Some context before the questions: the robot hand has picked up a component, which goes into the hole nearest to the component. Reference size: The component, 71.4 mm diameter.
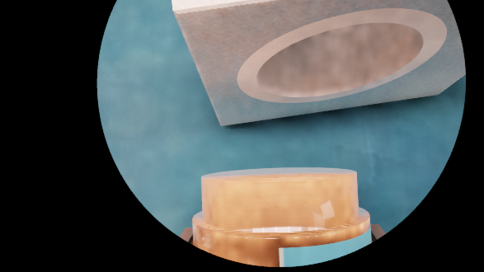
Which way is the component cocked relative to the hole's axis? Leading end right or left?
Right
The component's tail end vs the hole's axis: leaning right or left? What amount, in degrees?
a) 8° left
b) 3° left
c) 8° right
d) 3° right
a
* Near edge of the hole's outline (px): [339, 27]
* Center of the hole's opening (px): [336, 67]
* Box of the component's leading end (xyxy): [201, 167, 356, 182]
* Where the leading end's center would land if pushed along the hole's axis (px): [262, 79]
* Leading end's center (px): [277, 173]
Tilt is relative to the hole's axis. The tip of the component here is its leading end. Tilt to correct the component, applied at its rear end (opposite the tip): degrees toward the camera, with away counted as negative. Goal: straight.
12°
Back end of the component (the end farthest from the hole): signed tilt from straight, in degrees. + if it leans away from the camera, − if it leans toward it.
12°
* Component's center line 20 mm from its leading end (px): [279, 222]
